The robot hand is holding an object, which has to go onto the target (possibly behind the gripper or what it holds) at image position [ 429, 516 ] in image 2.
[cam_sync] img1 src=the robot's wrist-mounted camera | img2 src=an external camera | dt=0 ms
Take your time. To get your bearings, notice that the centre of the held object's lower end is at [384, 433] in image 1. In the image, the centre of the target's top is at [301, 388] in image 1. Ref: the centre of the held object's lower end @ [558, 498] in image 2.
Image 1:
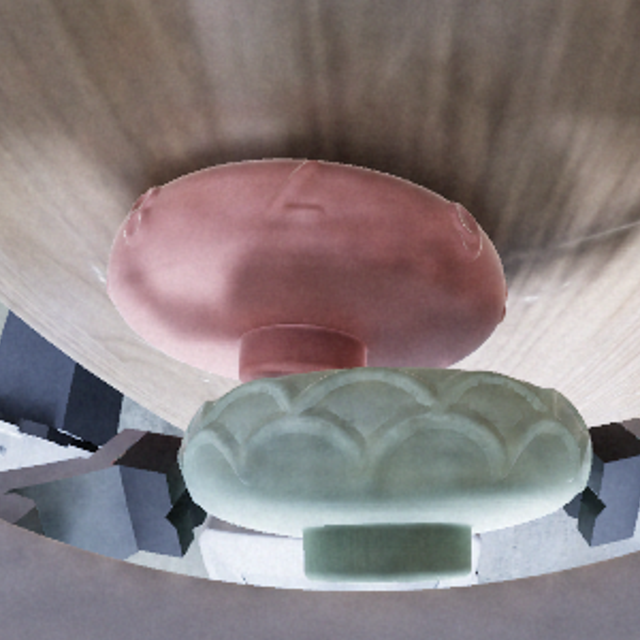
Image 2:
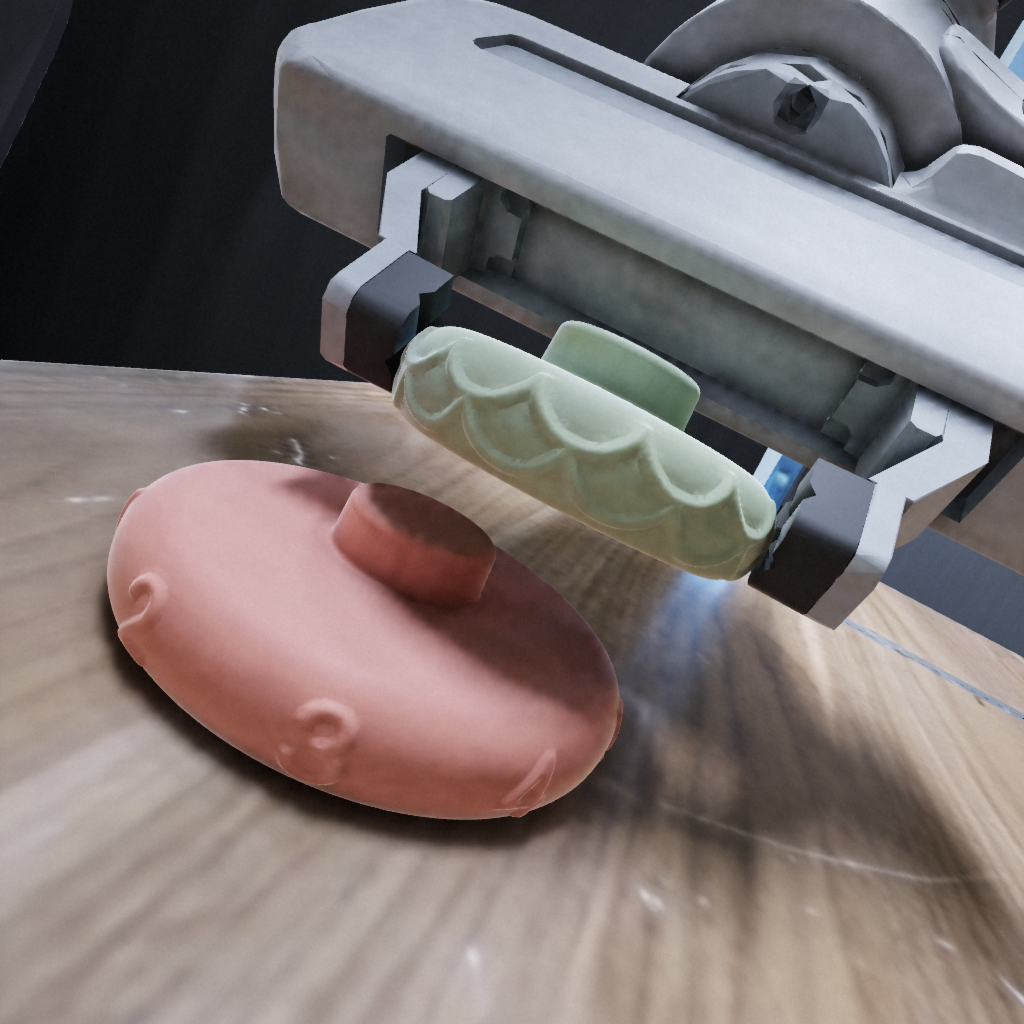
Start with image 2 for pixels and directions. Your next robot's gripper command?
Swing the object's back end 8° to the near side, pivoting on its leading end. Shift the object 17.8 mm left and 6.4 mm to the near side. Then slide it straight on.

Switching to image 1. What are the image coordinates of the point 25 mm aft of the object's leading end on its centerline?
[388, 573]

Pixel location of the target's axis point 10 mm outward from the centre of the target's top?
[299, 436]

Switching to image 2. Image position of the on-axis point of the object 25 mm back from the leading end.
[628, 364]

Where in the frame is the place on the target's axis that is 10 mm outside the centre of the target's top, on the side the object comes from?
[454, 463]

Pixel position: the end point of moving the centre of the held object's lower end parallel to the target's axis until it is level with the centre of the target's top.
[529, 554]

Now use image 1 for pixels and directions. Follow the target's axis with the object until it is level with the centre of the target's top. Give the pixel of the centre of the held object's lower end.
[382, 375]
